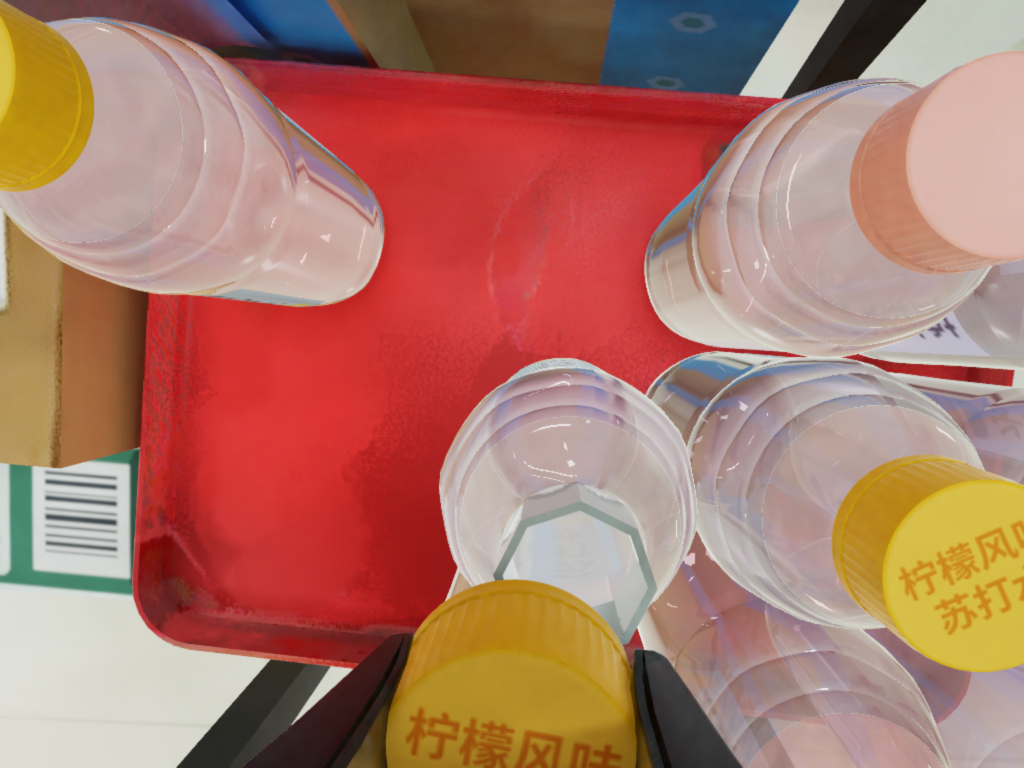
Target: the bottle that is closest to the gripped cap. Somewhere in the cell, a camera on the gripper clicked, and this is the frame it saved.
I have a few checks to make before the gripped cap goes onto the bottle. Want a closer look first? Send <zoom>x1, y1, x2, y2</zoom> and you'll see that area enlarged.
<zoom>300, 278, 790, 768</zoom>
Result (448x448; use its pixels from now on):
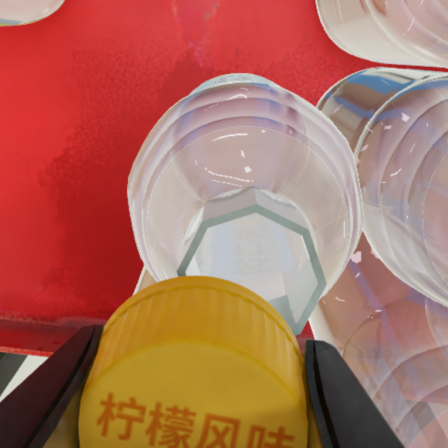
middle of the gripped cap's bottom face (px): [197, 378]
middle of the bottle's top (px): [251, 278]
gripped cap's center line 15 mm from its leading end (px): [191, 440]
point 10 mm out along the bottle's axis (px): [253, 299]
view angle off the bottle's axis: 19°
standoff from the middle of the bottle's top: 18.4 mm
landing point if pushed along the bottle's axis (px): [202, 326]
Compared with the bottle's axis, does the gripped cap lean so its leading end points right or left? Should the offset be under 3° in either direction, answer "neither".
neither
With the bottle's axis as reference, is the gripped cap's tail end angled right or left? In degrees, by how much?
0°
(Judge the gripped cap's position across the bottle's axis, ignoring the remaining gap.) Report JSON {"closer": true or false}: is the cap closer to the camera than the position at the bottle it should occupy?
{"closer": false}
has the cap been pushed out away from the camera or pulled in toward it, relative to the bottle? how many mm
pushed out away from the camera, 8.9 mm
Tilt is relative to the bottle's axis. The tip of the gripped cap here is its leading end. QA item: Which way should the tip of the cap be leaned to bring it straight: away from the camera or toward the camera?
The tip should be leaned 2° away from the camera.
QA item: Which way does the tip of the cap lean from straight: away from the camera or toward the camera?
The tip leans 2° toward the camera.
